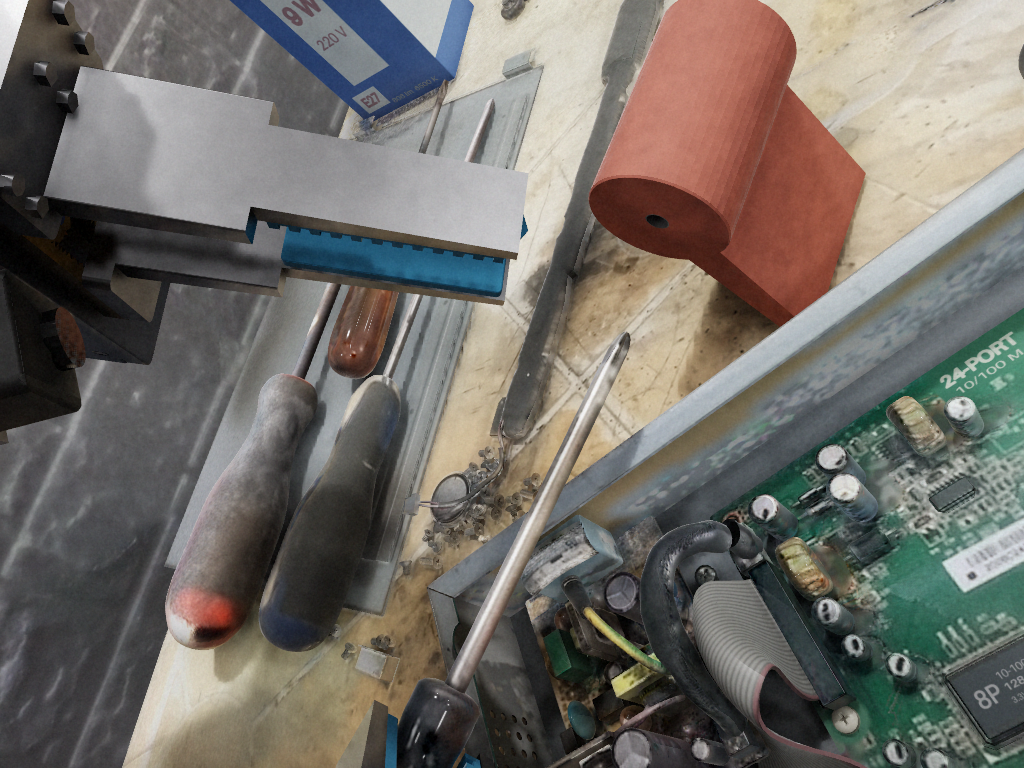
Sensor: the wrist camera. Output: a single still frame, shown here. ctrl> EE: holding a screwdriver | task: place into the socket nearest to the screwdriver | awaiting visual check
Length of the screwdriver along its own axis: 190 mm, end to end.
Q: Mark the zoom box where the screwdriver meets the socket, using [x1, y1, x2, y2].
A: [530, 140, 840, 450]
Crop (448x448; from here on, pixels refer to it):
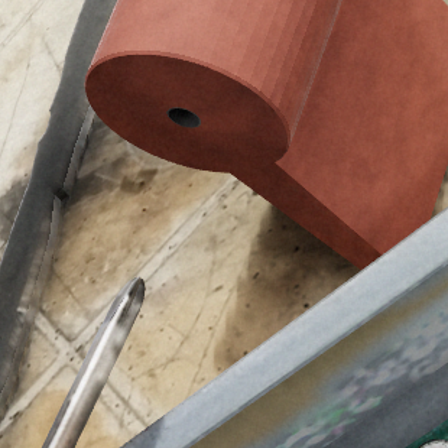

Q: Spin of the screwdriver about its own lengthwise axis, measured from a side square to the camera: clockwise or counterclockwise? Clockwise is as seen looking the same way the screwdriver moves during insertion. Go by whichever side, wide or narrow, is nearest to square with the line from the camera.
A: Clockwise

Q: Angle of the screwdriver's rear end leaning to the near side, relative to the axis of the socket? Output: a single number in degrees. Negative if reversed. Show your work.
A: If it were straight, the screwdriver would be seen about 70° from end-on
It's seen about 67° from end-on
Its rear end leans 70 - 67 = 3° to the near side, so its leading end points to the far side
So: +3

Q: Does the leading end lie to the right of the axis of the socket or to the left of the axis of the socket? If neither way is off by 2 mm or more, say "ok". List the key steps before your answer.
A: Leading end at (140, 277), socket at (183, 117)
Gap along the axis ≈ 33.0 mm
Pushed straight in, it lands at (199, 123)
Its miss has a component of 16.9 px right
Scale that way ≈ 5.31 px/mm
Offset = 16.9 / 5.31 = 3.2 mm
So: Right

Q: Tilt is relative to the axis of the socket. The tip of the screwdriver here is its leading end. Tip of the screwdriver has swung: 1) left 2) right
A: 2
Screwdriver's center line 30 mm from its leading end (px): (70, 420)
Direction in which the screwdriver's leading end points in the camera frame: [0.45, -0.85, 0.27]
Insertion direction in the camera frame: [0.37, -0.90, 0.22]
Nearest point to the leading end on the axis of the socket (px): (124, 271)
